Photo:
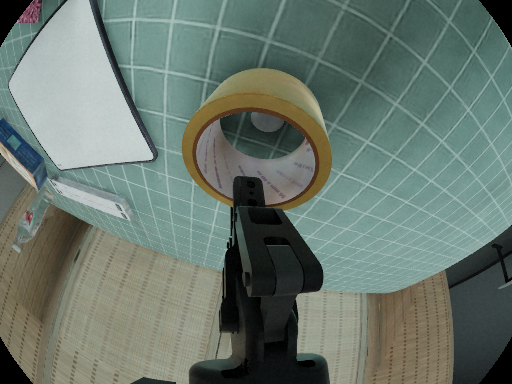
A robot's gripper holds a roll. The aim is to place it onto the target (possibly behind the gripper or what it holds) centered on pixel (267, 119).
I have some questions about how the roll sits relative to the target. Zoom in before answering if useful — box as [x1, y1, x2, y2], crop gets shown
[160, 50, 330, 220]
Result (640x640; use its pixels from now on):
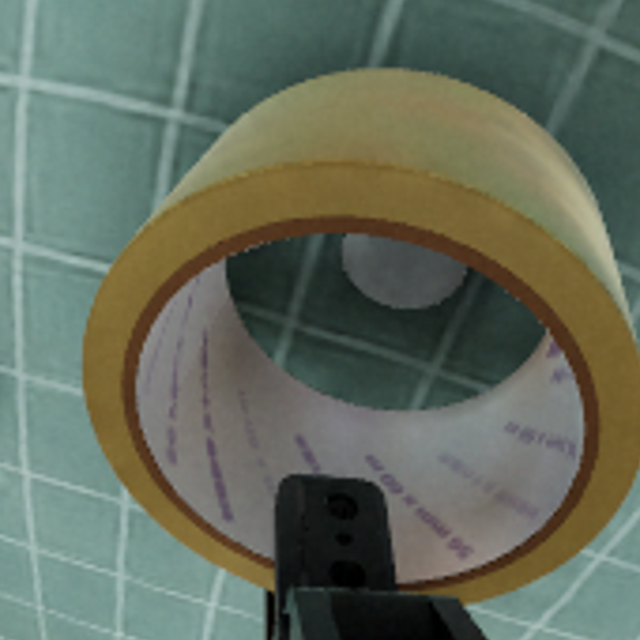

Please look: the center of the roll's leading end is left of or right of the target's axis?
left

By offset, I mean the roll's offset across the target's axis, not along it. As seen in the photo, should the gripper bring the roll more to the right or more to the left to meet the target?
It should bring it more to the right.
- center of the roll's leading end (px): (389, 278)
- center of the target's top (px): (402, 260)
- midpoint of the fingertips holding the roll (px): (322, 546)
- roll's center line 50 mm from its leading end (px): (356, 424)
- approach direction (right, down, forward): [0.15, -0.76, 0.64]
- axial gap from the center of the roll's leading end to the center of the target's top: 8.1 mm
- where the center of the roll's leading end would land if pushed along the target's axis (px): (393, 261)
